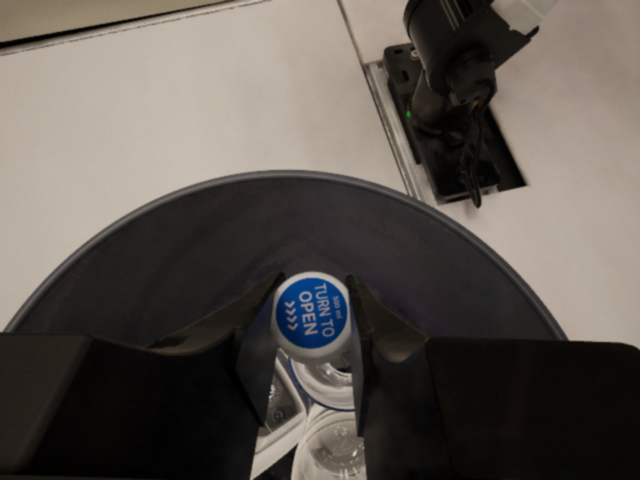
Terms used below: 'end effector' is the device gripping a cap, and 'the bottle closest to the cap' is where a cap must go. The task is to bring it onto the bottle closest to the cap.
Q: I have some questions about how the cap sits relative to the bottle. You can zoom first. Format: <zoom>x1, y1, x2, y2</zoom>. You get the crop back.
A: <zoom>170, 230, 420, 480</zoom>
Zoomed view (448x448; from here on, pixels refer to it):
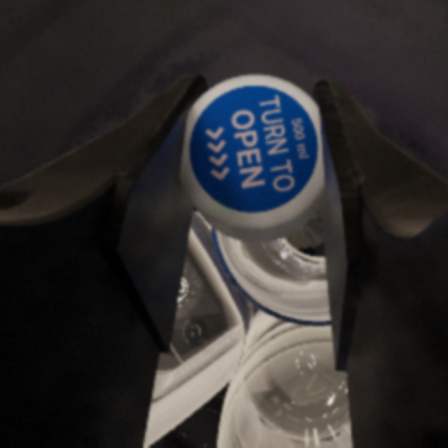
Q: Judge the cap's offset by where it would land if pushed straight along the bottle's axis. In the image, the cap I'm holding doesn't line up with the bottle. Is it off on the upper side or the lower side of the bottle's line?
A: upper
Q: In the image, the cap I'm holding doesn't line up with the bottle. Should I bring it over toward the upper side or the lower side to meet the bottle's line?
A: lower
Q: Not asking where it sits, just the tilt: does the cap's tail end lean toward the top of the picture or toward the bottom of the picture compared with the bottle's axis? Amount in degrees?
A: Up, 8°
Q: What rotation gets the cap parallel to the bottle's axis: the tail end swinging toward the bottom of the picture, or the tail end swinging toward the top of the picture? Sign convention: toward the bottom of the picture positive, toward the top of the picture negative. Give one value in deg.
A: +8
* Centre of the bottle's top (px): (324, 211)
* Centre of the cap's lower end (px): (258, 165)
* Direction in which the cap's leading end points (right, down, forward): [0.04, 0.43, 0.90]
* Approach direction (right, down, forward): [0.01, 0.30, 0.95]
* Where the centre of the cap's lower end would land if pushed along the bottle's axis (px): (259, 169)
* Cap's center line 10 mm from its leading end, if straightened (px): (256, 161)
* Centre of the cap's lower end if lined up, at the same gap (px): (328, 210)
